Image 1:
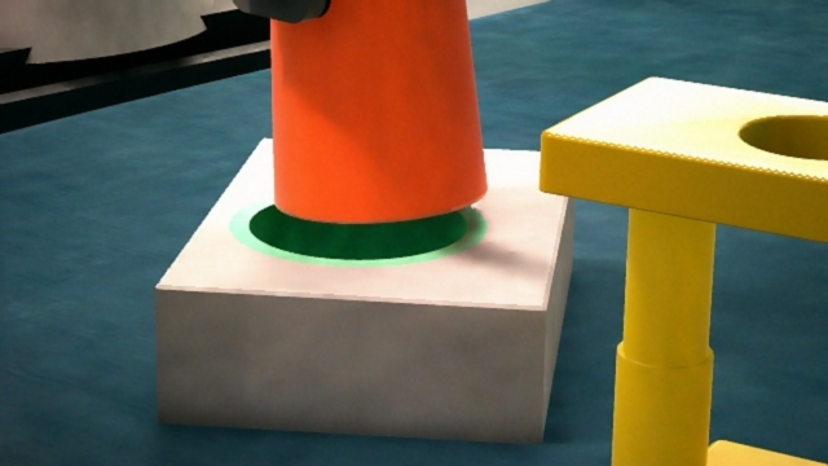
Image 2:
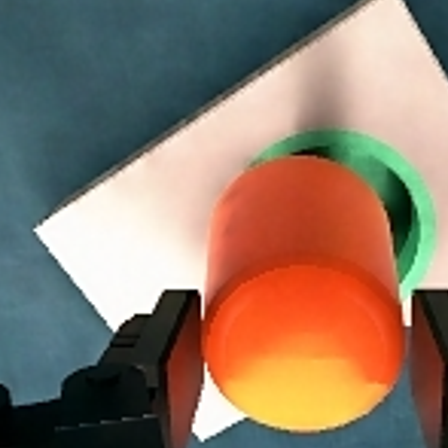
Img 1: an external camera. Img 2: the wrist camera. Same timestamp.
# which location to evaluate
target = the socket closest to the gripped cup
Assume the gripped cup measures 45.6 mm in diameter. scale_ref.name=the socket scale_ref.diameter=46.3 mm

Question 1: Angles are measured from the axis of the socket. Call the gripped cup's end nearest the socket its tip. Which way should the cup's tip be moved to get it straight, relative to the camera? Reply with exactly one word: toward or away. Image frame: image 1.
away

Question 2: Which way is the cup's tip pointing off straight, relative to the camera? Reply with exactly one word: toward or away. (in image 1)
toward

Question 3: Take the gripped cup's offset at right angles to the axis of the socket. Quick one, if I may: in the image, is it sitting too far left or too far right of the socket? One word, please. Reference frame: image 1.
right

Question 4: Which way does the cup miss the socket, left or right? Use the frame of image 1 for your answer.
right

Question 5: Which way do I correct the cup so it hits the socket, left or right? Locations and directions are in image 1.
left

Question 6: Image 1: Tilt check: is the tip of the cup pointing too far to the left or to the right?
right

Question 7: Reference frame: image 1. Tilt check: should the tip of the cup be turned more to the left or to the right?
left

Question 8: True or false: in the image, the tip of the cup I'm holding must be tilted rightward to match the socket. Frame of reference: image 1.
False

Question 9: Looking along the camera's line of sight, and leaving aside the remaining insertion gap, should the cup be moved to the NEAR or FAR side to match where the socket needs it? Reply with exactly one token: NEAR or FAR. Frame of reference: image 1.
NEAR
